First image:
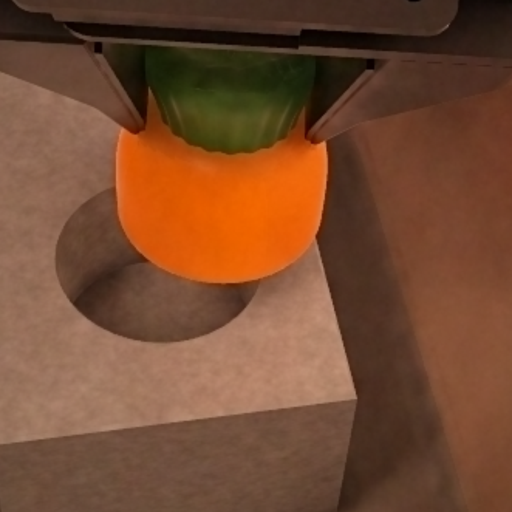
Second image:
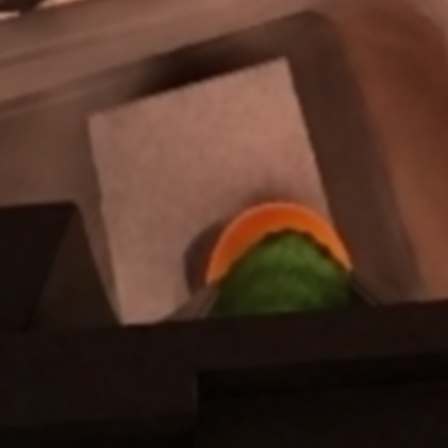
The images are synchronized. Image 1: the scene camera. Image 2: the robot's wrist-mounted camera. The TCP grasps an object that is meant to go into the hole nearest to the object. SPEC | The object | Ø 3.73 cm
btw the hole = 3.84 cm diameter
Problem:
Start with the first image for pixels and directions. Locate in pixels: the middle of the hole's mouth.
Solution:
(159,257)
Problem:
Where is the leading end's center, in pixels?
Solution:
(219,210)
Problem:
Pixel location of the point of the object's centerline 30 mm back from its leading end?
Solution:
(225,81)
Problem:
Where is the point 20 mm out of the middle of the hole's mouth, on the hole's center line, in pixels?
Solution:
(159,186)
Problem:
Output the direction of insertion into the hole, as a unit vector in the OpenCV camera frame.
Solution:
[-0.05, 0.57, 0.82]
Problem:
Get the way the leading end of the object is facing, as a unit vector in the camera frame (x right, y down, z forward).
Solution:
[-0.05, 0.64, 0.76]
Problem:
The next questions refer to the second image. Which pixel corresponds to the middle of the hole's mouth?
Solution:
(242,293)
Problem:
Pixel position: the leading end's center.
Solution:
(279,279)
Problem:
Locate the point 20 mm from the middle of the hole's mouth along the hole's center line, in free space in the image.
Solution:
(239,320)
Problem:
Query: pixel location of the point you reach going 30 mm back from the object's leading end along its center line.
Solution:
(281,306)
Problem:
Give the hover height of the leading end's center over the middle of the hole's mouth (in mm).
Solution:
8.4 mm
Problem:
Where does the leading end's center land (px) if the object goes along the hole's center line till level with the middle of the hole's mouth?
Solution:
(278,270)
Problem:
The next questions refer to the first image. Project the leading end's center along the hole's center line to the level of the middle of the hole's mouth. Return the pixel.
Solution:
(218,239)
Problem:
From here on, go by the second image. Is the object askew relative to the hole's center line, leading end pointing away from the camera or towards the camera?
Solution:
away
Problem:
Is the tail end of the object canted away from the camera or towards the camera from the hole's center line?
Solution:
towards
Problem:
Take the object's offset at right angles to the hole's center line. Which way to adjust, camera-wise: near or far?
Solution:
Far.
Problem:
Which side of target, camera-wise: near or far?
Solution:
Near.
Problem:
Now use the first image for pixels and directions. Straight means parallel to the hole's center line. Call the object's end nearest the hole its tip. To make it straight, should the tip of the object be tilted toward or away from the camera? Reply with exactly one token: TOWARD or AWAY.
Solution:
AWAY
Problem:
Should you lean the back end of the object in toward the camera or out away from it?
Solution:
toward
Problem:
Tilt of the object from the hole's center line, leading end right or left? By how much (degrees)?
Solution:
0.0°
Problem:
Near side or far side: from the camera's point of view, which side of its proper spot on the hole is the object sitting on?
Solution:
Far side
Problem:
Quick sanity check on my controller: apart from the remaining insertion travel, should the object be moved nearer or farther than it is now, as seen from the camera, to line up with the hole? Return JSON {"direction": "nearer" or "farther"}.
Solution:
{"direction": "nearer"}
